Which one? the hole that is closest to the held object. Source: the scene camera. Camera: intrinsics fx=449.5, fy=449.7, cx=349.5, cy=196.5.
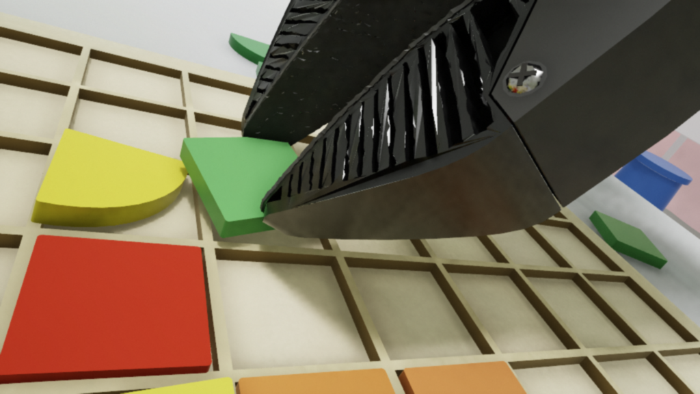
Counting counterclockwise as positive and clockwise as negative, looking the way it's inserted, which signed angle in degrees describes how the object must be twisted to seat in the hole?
-16.6°
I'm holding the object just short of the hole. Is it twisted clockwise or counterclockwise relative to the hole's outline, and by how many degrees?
Counterclockwise, 16.6 degrees.
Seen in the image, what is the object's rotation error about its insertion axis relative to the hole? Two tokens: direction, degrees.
anticlockwise 16.6
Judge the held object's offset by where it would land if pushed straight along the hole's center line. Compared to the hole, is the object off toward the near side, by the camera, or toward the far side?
Toward the near side, 1 mm.
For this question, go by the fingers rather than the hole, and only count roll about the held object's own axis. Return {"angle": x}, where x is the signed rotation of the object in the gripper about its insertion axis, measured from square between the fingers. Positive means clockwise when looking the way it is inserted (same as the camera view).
{"angle": -15.0}
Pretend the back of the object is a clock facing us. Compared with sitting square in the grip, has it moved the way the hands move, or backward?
It has moved backward, 15.0°.
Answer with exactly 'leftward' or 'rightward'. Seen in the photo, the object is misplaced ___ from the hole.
leftward
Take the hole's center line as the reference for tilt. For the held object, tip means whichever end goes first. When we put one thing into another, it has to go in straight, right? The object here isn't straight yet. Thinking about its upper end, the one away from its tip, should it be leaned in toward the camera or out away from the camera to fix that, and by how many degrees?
Out away from the camera, 7.0 degrees.
